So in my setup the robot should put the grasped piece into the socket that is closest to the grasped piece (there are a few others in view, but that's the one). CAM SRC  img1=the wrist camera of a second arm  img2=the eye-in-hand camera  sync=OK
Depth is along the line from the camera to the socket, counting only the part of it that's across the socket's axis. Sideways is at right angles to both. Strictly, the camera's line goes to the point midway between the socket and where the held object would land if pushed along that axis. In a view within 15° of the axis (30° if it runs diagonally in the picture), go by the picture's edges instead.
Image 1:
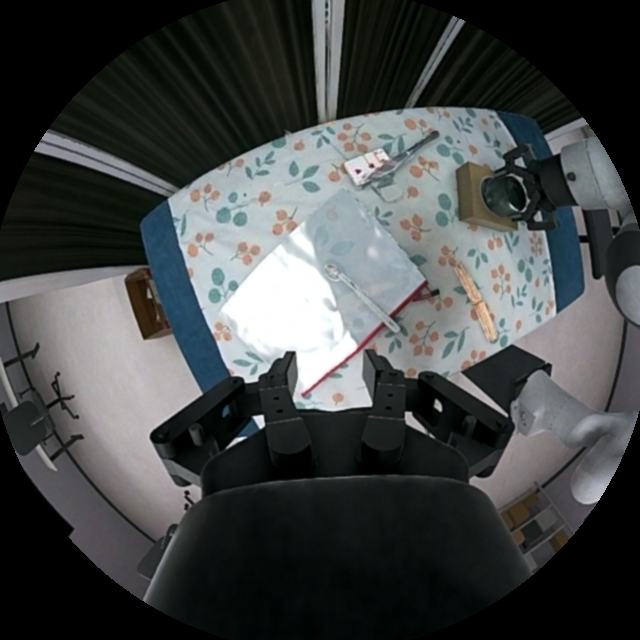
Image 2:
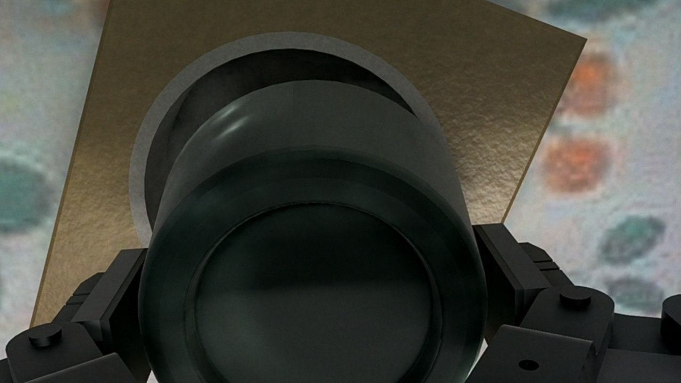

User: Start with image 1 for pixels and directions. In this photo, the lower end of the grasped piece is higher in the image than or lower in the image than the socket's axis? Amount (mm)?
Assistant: Lower, 5 mm

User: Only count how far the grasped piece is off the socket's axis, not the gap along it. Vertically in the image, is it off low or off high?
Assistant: Low

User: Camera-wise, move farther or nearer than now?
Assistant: Farther

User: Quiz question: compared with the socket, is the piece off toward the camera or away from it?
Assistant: Toward it

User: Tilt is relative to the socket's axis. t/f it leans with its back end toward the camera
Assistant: false

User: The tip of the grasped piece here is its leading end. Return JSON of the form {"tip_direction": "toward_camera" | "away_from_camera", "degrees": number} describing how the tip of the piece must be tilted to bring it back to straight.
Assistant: {"tip_direction": "away_from_camera", "degrees": 2}

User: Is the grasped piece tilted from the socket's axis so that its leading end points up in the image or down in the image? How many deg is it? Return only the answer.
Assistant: Up, 1°

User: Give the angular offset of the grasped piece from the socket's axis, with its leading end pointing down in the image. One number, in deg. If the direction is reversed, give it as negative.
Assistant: -1
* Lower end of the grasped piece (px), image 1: (498, 198)
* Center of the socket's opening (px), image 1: (495, 196)
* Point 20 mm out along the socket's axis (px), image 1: (502, 193)
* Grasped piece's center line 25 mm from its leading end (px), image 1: (507, 195)
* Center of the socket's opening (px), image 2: (292, 197)
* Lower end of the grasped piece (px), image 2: (314, 233)
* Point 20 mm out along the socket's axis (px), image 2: (288, 224)
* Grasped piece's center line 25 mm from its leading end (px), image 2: (314, 272)
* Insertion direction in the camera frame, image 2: [-0.02, -0.31, 0.95]
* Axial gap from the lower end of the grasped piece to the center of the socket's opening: 12 mm
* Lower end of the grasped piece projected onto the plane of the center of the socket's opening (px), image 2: (314, 217)
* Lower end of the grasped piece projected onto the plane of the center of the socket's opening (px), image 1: (495, 199)
